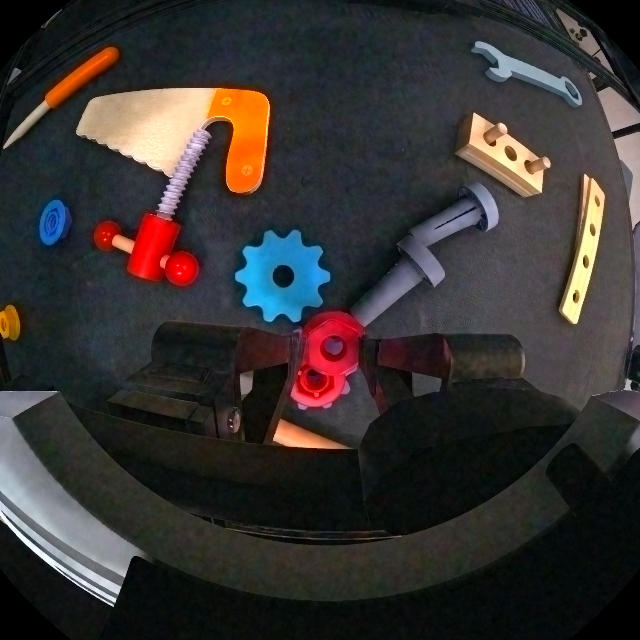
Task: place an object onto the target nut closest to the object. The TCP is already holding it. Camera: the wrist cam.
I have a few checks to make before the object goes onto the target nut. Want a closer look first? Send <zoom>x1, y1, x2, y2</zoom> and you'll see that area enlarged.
<zoom>230, 240, 490, 500</zoom>
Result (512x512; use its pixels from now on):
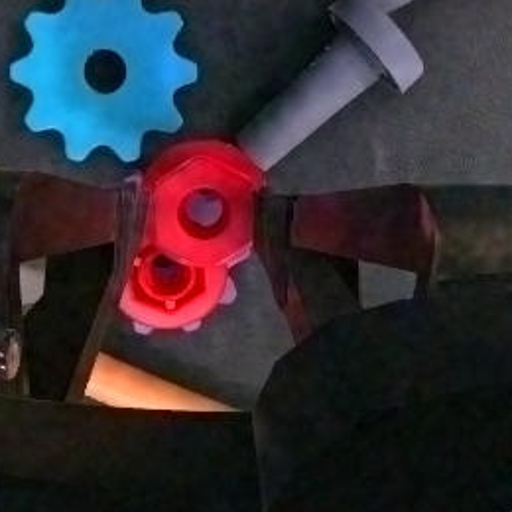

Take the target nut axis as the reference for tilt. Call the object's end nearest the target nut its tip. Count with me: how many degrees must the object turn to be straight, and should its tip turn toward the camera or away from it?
5 degrees, toward the camera.

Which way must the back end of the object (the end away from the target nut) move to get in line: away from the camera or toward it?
Away from the camera

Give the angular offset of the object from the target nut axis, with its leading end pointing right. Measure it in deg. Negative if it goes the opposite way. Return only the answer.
+5

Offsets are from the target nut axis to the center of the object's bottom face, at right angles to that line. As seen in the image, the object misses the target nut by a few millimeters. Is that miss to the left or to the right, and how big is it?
To the right, 14.5 mm

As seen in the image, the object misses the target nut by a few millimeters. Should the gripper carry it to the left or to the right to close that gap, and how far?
To the left, 14.5 mm

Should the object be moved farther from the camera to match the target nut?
Yes

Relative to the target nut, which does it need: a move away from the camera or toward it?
away
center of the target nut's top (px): (167, 275)
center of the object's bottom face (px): (203, 204)
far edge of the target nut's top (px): (183, 328)
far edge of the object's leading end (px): (218, 264)
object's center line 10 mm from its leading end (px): (203, 211)
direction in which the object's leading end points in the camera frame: [0.04, -0.10, 0.99]
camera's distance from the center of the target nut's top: 15.5 cm
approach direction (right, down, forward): [-0.07, -0.16, 0.98]
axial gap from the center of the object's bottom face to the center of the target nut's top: 4.5 mm
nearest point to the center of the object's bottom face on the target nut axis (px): (168, 281)
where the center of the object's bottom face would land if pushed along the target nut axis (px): (201, 200)
